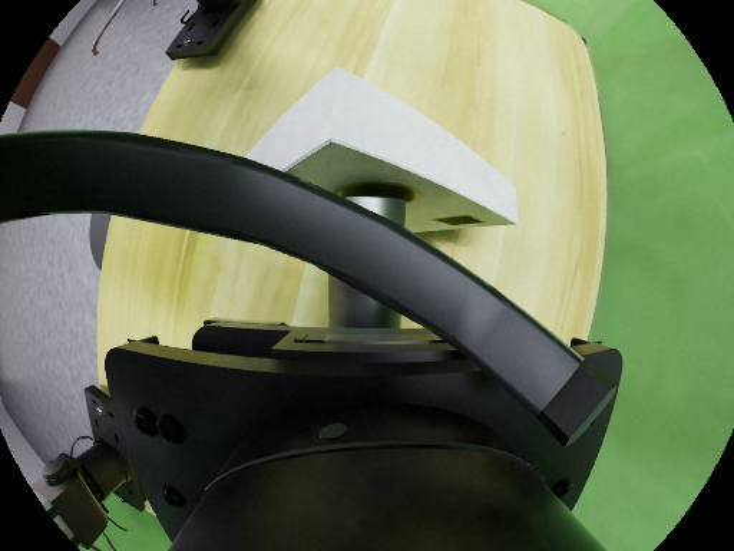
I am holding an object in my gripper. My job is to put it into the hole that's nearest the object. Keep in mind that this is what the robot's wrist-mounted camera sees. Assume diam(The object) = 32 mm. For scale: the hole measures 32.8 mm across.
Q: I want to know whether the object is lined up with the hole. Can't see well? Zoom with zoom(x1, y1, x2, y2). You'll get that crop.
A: zoom(230, 150, 470, 390)
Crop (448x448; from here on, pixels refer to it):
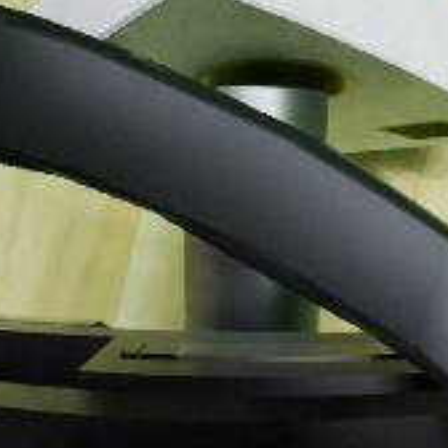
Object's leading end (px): (257, 93)
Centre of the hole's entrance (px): (276, 84)
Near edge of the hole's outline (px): (278, 62)
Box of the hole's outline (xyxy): [204, 61, 347, 101]
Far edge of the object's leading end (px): (258, 101)
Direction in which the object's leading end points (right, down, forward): [0.03, -0.99, -0.15]
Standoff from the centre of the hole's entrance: 3.2 mm
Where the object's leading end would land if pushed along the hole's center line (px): (257, 80)
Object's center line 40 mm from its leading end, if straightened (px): (252, 274)
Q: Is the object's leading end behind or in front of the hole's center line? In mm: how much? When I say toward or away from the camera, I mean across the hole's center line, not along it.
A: Hard to tell from this view: probably between 7.0 mm in front and 3.0 mm behind. A closer look or another angle would help.
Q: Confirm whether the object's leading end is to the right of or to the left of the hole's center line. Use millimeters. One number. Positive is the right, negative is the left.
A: -4.3
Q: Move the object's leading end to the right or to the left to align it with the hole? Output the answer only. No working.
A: Right
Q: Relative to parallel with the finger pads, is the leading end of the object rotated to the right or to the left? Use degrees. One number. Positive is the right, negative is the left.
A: 0
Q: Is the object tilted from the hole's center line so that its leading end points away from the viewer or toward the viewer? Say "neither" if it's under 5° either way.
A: Toward
